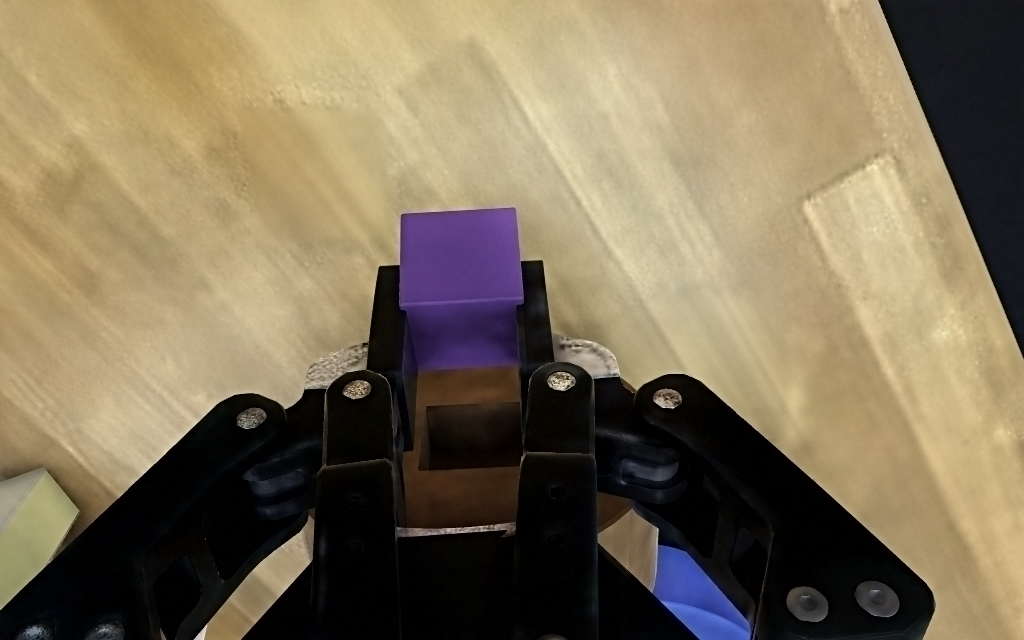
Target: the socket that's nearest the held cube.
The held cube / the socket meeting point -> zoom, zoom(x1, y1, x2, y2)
zoom(280, 150, 630, 500)
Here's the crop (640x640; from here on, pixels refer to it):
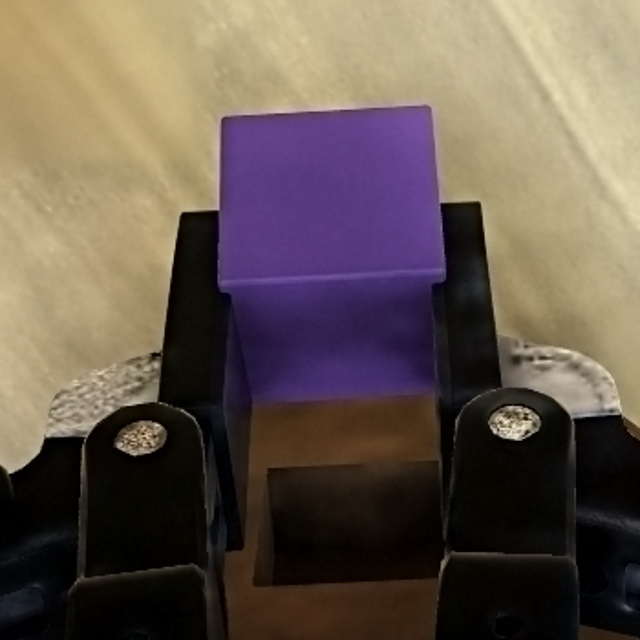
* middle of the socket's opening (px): (358,519)
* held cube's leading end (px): (341,317)
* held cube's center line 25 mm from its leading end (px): (329,192)
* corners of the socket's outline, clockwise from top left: (265,468), (454,459), (462,577), (252,587)
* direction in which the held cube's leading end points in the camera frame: [0.02, 0.58, 0.81]
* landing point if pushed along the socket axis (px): (357,520)
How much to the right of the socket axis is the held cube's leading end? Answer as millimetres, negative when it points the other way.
-0.2
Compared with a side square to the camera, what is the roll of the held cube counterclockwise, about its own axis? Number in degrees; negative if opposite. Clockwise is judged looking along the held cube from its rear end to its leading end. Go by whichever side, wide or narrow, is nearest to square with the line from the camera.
-3
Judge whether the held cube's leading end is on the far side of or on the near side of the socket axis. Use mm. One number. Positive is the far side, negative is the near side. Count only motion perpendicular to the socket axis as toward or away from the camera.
-0.2
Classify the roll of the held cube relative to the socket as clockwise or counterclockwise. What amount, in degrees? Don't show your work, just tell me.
counterclockwise, 2°
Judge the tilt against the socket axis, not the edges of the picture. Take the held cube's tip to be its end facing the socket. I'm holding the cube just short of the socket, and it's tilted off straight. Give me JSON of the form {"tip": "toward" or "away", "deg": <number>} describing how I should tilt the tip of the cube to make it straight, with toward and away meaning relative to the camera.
{"tip": "toward", "deg": 26}
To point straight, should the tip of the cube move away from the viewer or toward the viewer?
toward
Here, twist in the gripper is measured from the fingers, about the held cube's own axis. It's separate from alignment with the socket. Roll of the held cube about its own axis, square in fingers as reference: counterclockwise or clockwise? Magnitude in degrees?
counterclockwise, 1°
